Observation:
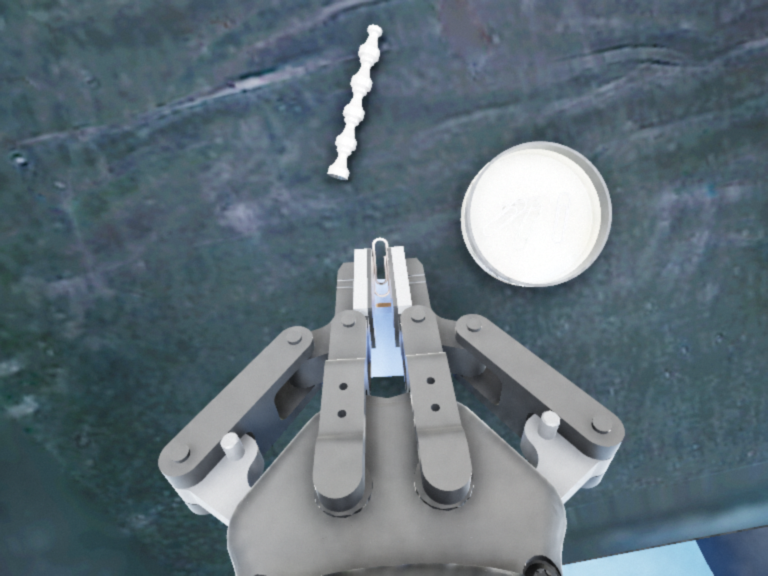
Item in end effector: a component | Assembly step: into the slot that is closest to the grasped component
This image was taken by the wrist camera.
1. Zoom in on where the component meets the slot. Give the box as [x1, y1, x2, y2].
[340, 220, 450, 330]
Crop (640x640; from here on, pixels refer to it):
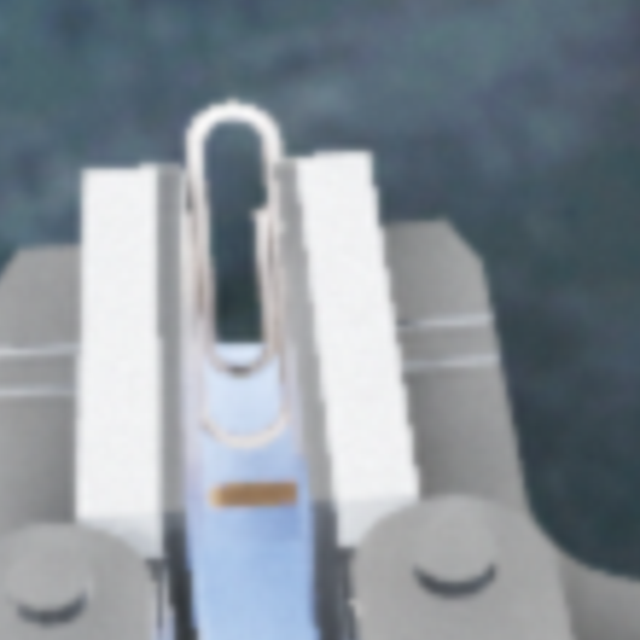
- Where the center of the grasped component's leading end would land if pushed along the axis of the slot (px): [251, 507]
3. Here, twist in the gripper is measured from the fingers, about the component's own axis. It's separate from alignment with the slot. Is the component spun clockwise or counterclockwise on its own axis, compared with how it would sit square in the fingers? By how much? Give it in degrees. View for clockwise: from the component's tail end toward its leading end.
0°
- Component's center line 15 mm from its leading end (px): [235, 271]
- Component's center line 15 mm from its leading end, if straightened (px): [239, 273]
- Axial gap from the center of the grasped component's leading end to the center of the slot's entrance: 5.3 mm
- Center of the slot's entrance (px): [275, 493]
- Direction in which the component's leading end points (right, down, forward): [0.06, 0.87, 0.50]
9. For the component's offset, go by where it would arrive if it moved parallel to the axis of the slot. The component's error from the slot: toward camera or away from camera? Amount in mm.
Toward camera, 1.8 mm.
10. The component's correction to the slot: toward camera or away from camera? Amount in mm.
Away from camera, 1.8 mm.
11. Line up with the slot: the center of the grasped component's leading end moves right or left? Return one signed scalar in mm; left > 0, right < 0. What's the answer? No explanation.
-1.9
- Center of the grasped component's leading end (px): [248, 448]
